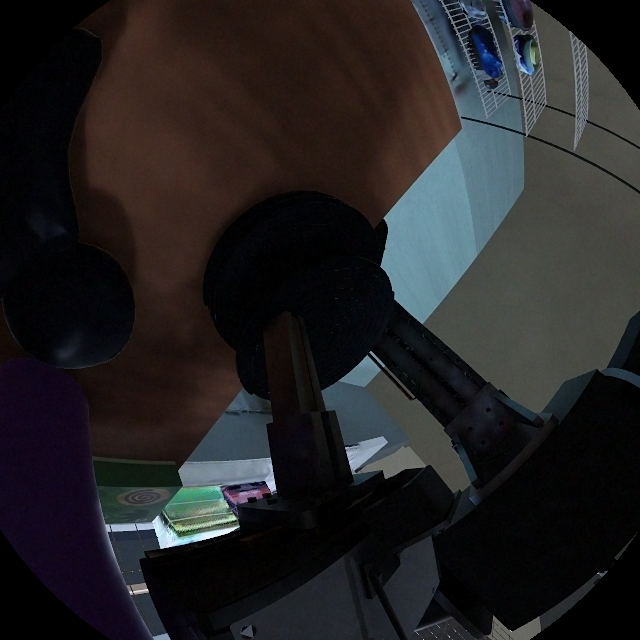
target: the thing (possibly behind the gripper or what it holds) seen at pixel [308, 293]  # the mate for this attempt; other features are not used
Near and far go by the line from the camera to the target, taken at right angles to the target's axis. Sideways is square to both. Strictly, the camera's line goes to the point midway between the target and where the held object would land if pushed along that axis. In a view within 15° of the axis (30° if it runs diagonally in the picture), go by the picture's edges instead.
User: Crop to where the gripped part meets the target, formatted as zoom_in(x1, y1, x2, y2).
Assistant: zoom_in(60, 100, 430, 470)
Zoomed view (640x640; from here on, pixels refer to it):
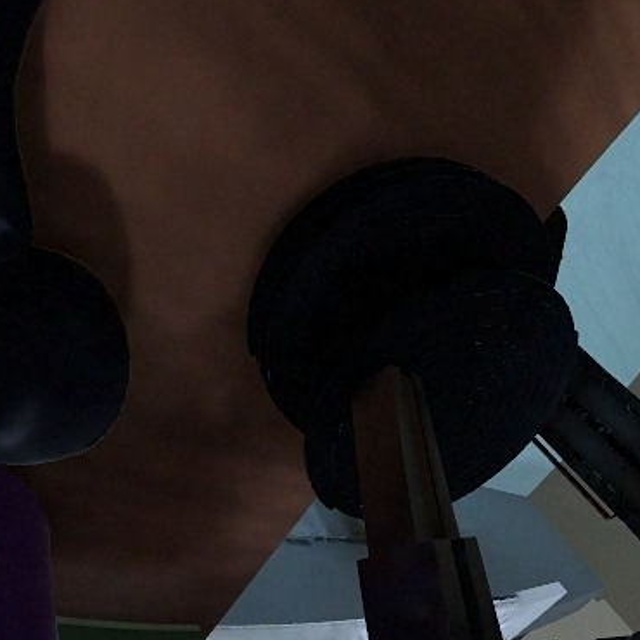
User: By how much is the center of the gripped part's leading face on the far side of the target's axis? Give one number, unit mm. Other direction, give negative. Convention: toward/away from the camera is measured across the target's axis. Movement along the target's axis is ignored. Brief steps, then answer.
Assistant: Leading end at x=455, y=412, target at x=430, y=334
Gap along the axis ≈ 18.0 mm
Pushed straight on, it lands at x=430, y=384
Its miss has a component of 37.2 px further from the camera
Scale that way ≈ 1.72 px/mm
Offset = 37.2 / 1.72 = 21.6 mm
=> 21.6
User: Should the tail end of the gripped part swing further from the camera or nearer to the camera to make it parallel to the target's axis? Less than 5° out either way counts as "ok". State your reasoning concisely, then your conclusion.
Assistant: Leading end at x=455, y=412
10 mm back along its center line: x=469, y=430
If it were straight, that would be at x=469, y=429
The difference has a component of 0.2 px further from the camera
At about 1.43 px/mm, that's 0.2 / 1.43 = 0.1 mm
Its tail end leans asin(0.1 / 10) = 1° that way, so its leading end points nearer to the camera
=> ok
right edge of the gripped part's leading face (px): x=569, y=309
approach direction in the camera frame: [-0.53, -0.59, 0.61]
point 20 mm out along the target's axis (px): x=460, y=365
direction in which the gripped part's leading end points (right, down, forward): [-0.53, -0.60, 0.60]
